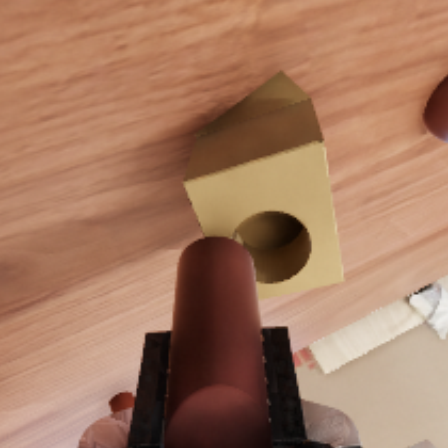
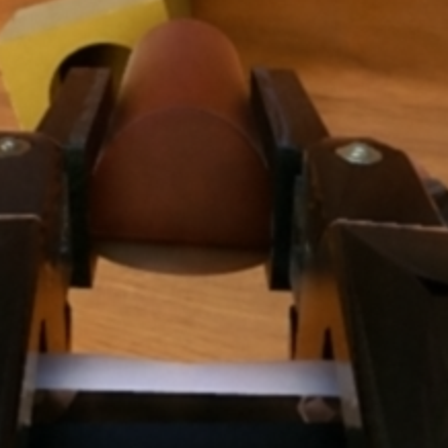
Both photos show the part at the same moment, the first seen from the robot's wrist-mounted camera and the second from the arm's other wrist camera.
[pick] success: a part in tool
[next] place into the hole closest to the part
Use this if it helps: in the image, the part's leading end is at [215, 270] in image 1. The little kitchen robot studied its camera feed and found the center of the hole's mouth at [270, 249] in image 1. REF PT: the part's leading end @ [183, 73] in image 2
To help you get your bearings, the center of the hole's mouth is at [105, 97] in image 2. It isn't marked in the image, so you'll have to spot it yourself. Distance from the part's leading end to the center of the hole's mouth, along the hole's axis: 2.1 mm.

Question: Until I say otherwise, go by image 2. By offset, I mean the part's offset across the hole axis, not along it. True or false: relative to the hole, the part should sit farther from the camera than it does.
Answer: True

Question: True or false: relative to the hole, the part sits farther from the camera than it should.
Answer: False
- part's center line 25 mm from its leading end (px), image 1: [216, 316]
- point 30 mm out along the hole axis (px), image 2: [100, 147]
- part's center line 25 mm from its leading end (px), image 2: [183, 108]
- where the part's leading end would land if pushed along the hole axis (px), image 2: [183, 71]
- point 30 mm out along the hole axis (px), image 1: [271, 305]
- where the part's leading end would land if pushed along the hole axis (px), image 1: [216, 266]

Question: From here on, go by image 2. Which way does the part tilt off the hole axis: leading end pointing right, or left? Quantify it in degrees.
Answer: 5° right

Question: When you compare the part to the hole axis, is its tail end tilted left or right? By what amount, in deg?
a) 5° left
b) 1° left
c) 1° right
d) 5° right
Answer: a
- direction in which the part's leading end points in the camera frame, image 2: [0.05, -0.35, 0.94]
